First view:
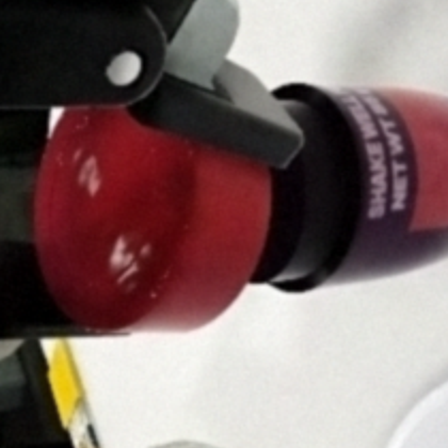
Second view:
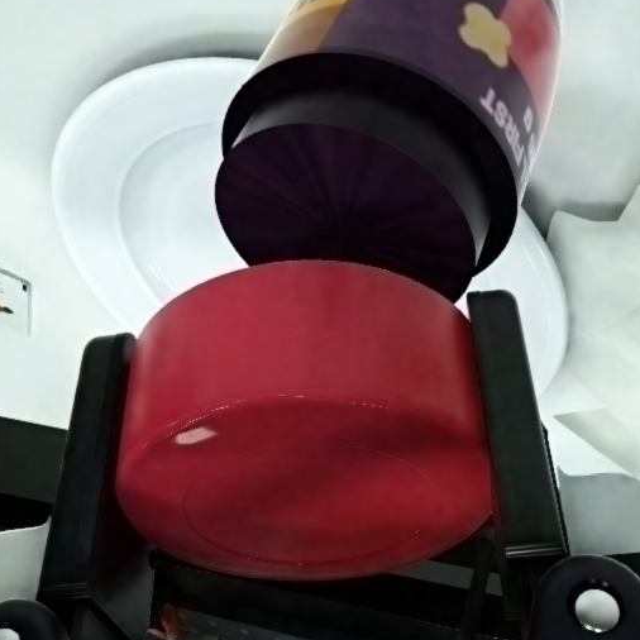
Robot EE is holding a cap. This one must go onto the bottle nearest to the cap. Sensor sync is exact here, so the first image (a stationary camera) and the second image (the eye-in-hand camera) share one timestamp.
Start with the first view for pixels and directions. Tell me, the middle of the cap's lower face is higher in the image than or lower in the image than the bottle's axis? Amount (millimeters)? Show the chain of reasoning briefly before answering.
Leading end at (176, 216), bottle at (247, 196)
Gap along the axis ≈ 22.5 mm
Pushed straight on, it lands at (262, 209)
Its miss has a component of 13.8 px toward the bottom of the picture
Scale that way ≈ 4.39 px/mm
Offset = 13.8 / 4.39 = 3.1 mm
So: 3.1 mm lower
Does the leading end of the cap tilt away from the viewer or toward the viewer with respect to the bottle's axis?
Away
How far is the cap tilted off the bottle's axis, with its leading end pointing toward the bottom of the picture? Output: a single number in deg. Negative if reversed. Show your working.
Leading end at (176, 216)
20 mm back along its center line: (100, 200)
If it were straight, that would be at (86, 225)
The difference has a component of 23.1 px toward the top of the picture
At about 5.38 px/mm, that's 23.1 / 5.38 = 4.3 mm
Its back end leans asin(4.3 / 20) = 12° that way, so its leading end points toward the bottom of the picture
So: 12
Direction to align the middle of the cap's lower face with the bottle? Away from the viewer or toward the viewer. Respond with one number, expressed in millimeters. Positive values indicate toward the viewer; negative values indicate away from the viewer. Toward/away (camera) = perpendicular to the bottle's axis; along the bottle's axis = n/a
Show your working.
The first view: leading end at (176, 216), bottle at (247, 196)
The second view: leading end at (308, 376), bottle at (340, 234)
Let g be the gap along the axis, d the offset away from the first view's camera, and s the offset downward in the first view
s ≈ 3.1 mm
In the first view it looks 15.1 mm out along the axis: 0.82 g + 0.57 d - 0.01 s = 15.1
In the second view it looks 4.5 mm across the axis (right is positive): -0.95 d - 0.31 s = 4.5
Solving: g = 22.4 mm, d = -5.7 mm
So: -5.7
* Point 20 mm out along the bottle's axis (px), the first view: (173, 202)
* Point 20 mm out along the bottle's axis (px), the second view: (294, 332)
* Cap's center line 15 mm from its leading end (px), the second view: (310, 470)
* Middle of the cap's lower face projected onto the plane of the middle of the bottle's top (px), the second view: (358, 264)
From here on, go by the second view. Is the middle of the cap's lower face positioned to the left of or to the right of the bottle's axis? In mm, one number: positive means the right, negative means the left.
4.4
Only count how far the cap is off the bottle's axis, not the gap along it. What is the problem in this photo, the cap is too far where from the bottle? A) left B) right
B
